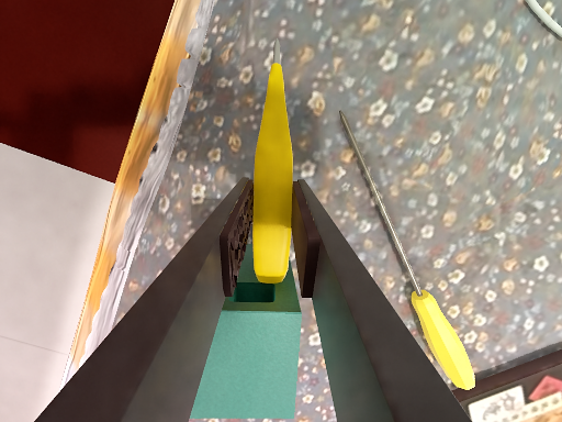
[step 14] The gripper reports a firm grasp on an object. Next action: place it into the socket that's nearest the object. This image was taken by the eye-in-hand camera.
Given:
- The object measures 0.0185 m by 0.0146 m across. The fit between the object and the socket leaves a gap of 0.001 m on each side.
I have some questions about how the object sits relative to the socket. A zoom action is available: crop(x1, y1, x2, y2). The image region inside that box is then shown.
crop(160, 160, 360, 360)
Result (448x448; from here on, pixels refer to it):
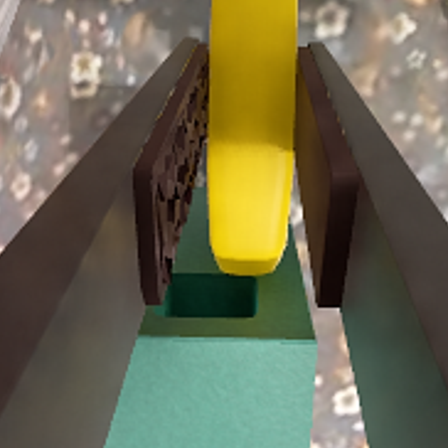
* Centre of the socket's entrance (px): [209, 293]
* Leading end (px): [247, 264]
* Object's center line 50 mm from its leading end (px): [253, 43]
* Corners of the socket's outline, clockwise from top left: [167, 272], [257, 274], [258, 319], [150, 316]
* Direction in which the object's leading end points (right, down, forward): [-0.03, 0.99, 0.12]
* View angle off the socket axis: 59°
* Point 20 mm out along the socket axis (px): [212, 201]
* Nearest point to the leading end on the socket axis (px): [209, 283]
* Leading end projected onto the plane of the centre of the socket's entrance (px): [247, 273]

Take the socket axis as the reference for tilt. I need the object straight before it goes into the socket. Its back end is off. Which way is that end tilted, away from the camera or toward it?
Away from the camera.

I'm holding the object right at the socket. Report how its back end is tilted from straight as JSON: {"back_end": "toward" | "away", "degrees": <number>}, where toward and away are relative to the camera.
{"back_end": "away", "degrees": 2}

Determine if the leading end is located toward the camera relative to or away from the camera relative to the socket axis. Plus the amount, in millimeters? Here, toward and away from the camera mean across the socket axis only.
Away, 9 mm

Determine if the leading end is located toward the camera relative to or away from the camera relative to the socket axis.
Away

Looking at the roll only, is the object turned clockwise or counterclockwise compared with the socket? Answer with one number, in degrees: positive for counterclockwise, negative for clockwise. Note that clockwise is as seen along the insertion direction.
1
